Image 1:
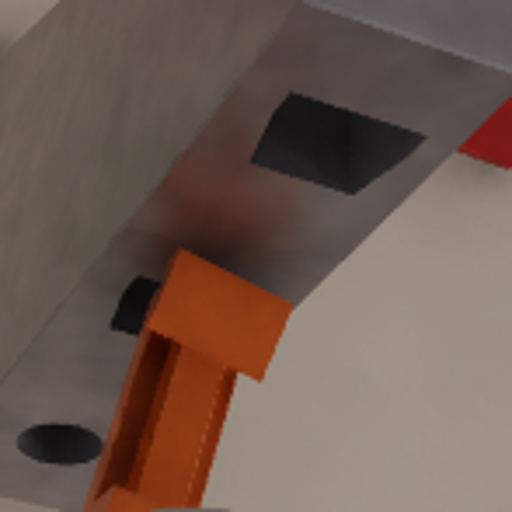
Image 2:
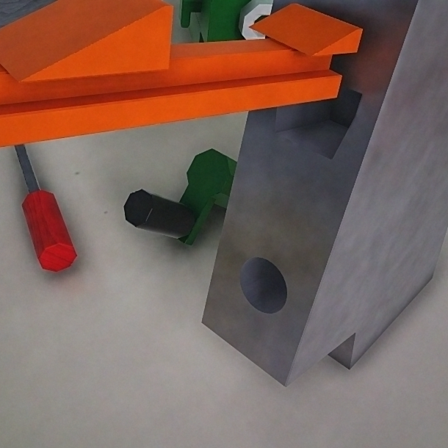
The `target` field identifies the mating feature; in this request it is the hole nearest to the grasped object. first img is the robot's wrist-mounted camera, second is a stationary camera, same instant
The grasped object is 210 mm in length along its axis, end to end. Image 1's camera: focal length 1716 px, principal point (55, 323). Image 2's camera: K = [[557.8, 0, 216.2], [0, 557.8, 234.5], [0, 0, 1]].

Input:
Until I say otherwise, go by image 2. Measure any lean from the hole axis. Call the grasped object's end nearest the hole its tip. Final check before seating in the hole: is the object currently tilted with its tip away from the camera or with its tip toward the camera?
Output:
It is tilted with its tip 13.1° toward the camera.

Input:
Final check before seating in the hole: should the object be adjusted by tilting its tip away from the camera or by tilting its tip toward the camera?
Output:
It should be adjusted by tilting its tip 13.1° away from the camera.

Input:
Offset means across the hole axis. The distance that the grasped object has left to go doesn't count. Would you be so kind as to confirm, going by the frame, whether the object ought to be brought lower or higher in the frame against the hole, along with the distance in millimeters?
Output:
Lower, 13 mm

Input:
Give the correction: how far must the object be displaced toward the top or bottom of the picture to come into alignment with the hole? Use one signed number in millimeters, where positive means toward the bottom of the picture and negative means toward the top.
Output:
+13 mm

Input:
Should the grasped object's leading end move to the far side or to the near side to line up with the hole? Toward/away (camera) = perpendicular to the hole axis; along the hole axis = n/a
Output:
Far side

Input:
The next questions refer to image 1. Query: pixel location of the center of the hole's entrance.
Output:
(175, 317)

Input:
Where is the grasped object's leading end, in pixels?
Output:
(216, 296)

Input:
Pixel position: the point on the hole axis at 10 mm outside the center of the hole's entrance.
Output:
(174, 369)

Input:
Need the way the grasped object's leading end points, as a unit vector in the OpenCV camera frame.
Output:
[0.29, -0.81, 0.51]

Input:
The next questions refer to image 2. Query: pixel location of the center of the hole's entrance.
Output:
(311, 113)

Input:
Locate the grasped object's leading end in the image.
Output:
(319, 51)

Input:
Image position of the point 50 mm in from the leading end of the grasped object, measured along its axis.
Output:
(106, 69)

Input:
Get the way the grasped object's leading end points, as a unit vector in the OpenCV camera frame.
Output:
[0.82, -0.23, 0.53]

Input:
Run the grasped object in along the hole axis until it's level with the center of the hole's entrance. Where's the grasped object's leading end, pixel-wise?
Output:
(330, 50)

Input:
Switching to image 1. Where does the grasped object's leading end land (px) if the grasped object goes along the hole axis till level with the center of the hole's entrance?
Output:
(216, 274)

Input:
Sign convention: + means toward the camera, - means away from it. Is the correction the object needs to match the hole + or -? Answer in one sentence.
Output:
The correction is -.

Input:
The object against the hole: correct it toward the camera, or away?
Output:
away

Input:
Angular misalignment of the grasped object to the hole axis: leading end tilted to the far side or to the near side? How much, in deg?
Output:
Far side, 0.9 degrees
